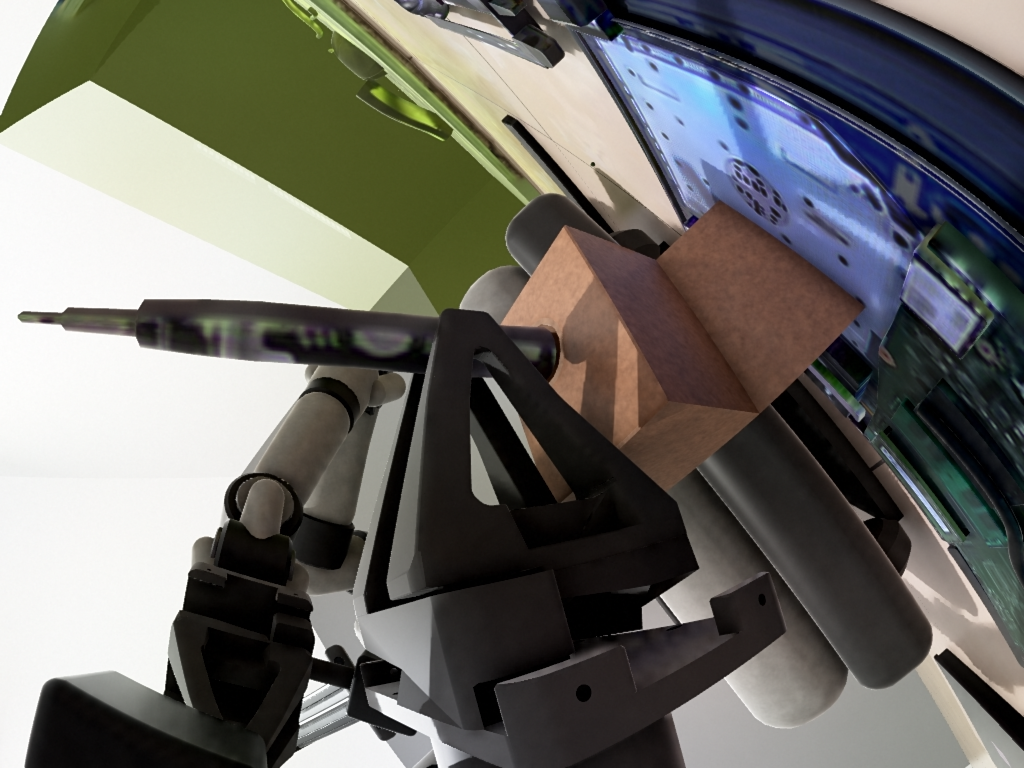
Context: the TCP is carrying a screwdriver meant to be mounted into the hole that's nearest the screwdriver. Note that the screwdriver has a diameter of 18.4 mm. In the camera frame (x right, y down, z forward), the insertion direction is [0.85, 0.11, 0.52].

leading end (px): (542, 355)
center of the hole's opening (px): (540, 356)
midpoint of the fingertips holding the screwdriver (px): (451, 329)
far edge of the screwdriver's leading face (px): (527, 353)
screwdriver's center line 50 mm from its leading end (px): (392, 342)
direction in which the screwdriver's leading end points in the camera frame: [0.85, 0.05, 0.53]
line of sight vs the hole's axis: 55.9°
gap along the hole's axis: 0.0082 m
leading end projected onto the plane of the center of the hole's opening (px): (562, 359)

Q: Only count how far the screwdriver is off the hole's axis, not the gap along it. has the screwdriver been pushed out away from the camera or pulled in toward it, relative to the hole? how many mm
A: pulled in toward the camera, 13.5 mm

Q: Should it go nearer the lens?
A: No

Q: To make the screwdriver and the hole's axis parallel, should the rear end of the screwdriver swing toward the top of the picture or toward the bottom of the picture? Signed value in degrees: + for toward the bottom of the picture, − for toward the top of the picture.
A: -3.5

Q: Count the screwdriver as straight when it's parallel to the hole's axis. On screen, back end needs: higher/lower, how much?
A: Higher, 3.5°

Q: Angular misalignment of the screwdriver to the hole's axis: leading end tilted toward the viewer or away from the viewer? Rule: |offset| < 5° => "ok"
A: ok

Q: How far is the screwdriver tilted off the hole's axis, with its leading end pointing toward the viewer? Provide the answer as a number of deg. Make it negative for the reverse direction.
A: -0.8
